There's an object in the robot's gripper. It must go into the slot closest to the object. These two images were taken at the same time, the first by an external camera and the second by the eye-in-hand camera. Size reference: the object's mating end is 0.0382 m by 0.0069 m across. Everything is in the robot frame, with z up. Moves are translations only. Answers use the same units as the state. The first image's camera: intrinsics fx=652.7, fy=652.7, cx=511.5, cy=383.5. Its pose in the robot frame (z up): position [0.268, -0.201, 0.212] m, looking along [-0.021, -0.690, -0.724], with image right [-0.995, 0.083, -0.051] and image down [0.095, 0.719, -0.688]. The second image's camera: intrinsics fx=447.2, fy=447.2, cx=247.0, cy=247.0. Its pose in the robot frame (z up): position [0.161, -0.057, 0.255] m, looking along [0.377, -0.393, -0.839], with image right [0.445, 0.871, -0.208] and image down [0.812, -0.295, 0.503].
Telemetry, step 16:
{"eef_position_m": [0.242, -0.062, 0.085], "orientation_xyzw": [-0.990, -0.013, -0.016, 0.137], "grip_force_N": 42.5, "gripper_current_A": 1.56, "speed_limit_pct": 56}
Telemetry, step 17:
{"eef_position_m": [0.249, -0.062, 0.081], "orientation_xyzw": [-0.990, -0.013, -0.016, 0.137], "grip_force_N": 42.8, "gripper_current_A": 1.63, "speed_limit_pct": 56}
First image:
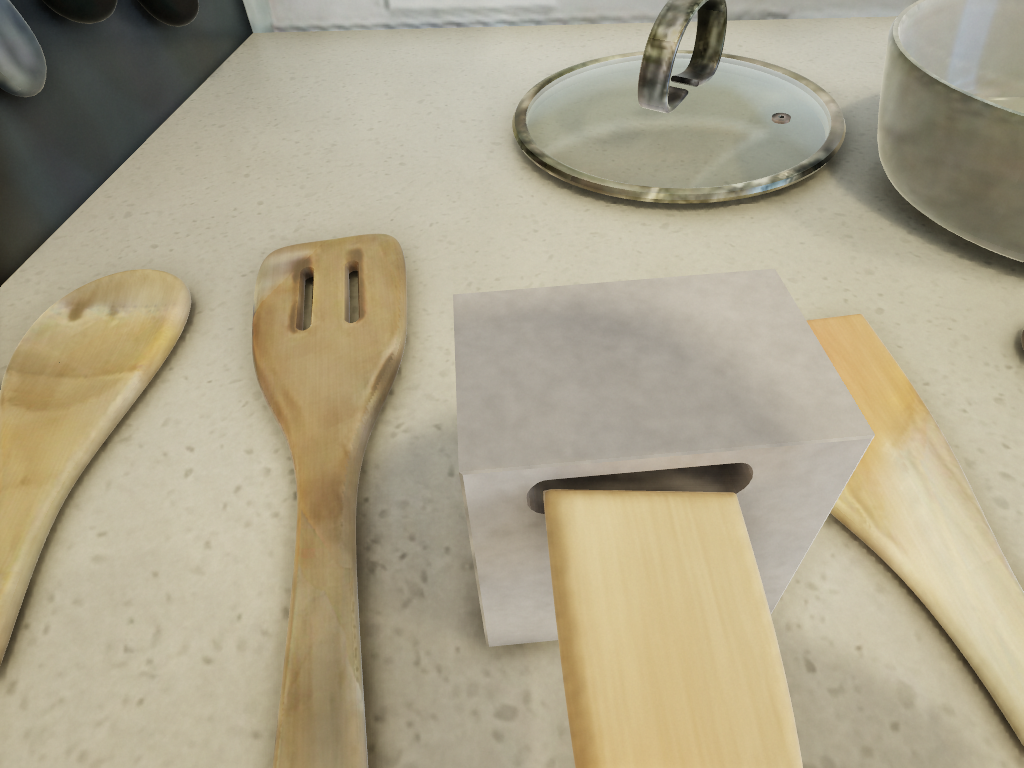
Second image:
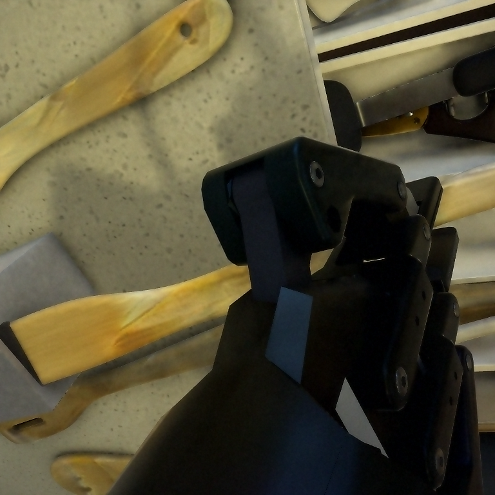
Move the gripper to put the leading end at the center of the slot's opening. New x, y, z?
[0.249, -0.063, 0.081]
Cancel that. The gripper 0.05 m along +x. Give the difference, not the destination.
[0.050, 0.000, 0.000]
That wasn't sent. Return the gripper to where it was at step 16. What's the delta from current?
[-0.007, 0.000, 0.004]
